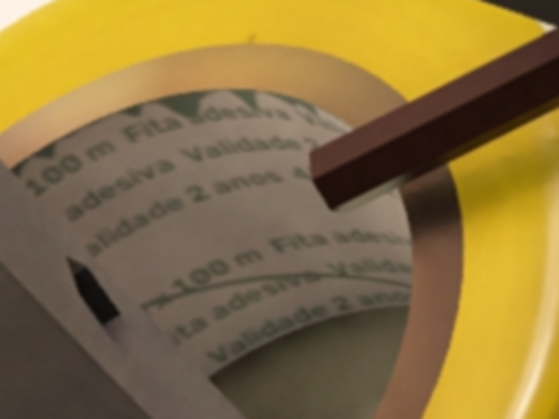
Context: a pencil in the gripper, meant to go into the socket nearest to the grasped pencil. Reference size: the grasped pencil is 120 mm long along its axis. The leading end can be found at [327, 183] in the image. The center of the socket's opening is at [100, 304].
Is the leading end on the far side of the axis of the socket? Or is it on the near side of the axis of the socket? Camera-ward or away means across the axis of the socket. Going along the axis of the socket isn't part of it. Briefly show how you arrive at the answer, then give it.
Leading end at [327, 183], socket at [100, 304]
Gap along the axis ≈ 26.5 mm
Pushed straight in, it lands at [116, 318]
Its miss has a component of 5.9 px to the far side
Scale that way ≈ 2.09 px/mm
Offset = 5.9 / 2.09 = 2.8 mm
Final answer: Far side

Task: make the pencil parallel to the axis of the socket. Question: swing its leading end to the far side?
No

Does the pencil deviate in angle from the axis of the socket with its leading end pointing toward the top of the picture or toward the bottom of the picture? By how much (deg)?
Up, 6°

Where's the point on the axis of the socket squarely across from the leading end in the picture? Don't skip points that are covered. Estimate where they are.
[312, 168]

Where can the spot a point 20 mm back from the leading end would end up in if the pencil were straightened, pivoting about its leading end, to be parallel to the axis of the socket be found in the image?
[489, 79]
